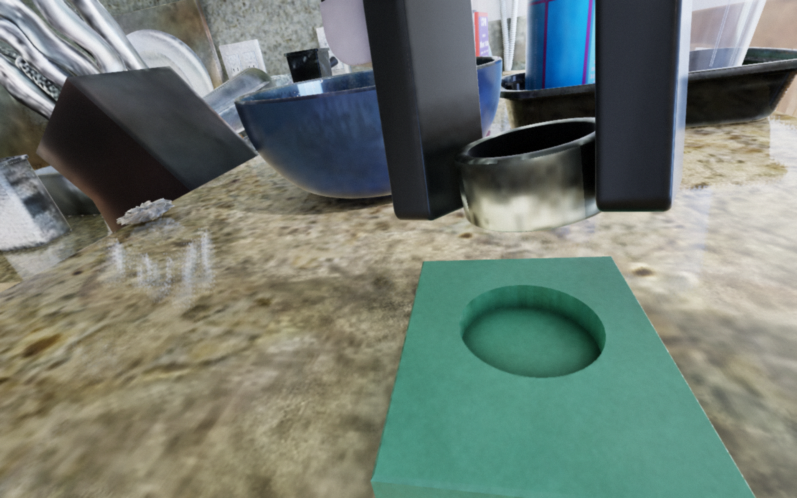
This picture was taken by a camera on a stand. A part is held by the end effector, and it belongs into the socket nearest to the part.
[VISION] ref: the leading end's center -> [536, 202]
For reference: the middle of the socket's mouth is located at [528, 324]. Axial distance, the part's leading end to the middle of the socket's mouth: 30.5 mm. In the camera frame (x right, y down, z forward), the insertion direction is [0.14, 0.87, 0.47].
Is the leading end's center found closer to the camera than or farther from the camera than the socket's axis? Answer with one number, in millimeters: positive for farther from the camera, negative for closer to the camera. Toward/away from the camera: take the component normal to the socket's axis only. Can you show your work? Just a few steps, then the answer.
Leading end at [536, 202], socket at [528, 324]
Gap along the axis ≈ 30.5 mm
Pushed straight in, it lands at [531, 339]
Its miss has a component of 15.4 px closer to the camera
Scale that way ≈ 3.15 px/mm
Offset = 15.4 / 3.15 = 4.9 mm
So: -4.9

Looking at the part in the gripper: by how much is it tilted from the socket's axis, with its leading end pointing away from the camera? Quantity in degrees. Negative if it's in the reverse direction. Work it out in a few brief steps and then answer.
Leading end at [536, 202]
10 mm back along its center line: [528, 143]
If it were straight, that would be at [538, 143]
The difference has a component of 0.7 px farther from the camera
At about 1.66 px/mm, that's 0.7 / 1.66 = 0.4 mm
Its top leans asin(0.4 / 10) = 2° that way, so its leading end points closer to the camera
So: -2

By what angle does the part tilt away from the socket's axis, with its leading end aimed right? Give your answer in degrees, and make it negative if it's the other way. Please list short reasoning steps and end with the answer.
Leading end at [536, 202]
10 mm back along its center line: [528, 143]
If it were straight, that would be at [538, 143]
The difference has a component of 9.6 px left
At about 6.76 px/mm, that's 9.6 / 6.76 = 1.4 mm
Its top leans asin(1.4 / 10) = 8° that way, so its leading end points right
So: 8
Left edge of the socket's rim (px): [459, 317]
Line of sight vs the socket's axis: 50°
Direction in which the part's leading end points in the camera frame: [0.26, 0.89, 0.39]
